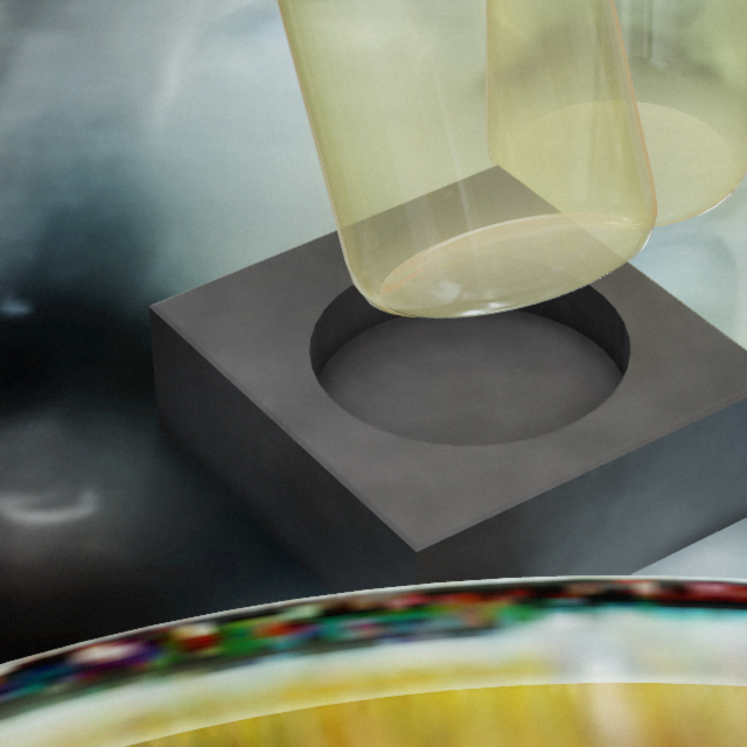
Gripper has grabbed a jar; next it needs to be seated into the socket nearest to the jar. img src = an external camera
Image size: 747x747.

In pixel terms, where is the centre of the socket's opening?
(469, 345)
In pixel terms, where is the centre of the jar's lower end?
(509, 264)
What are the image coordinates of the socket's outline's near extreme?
(468, 446)
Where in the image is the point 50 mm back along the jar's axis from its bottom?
(450, 22)
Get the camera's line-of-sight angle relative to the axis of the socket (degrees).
53°
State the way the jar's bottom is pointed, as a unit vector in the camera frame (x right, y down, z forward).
[0.24, 0.91, 0.35]
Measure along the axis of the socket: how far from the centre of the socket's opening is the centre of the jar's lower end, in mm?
13 mm
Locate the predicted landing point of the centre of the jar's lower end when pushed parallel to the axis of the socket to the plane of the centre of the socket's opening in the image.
(509, 316)
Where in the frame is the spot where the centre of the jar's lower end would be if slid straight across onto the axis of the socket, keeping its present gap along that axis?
(469, 293)
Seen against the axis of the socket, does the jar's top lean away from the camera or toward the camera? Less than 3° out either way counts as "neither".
Away
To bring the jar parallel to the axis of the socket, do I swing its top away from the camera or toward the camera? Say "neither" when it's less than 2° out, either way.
Toward
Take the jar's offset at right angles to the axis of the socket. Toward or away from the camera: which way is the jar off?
Away from the camera
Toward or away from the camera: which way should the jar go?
Toward the camera
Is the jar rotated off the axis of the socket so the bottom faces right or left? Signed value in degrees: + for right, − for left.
13
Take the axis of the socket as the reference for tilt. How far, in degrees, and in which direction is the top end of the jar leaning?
13° to the left
